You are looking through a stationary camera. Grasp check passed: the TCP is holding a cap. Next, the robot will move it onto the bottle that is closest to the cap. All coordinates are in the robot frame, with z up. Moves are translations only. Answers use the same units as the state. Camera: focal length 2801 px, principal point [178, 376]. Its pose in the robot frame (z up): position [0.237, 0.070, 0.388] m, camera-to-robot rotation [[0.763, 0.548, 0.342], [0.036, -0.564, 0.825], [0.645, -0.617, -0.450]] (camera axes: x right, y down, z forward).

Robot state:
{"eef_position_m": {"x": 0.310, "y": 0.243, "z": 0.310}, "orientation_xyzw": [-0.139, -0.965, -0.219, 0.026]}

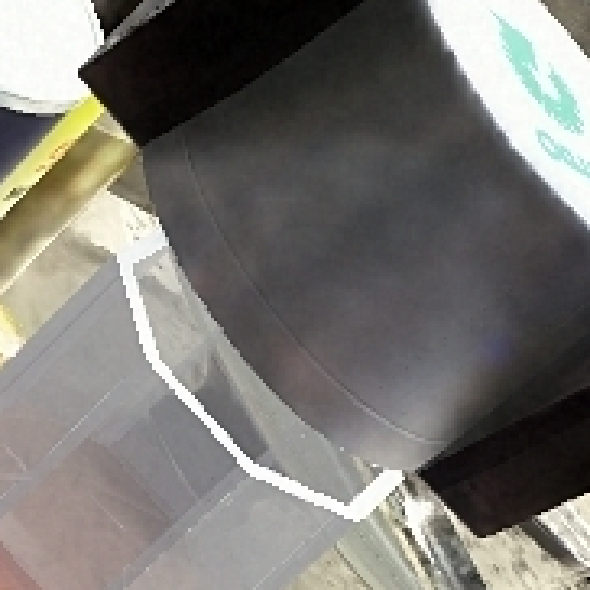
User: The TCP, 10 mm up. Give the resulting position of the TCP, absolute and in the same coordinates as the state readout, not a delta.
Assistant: {"x": 0.310, "y": 0.243, "z": 0.320}
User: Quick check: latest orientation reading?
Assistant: [-0.139, -0.965, -0.219, 0.026]
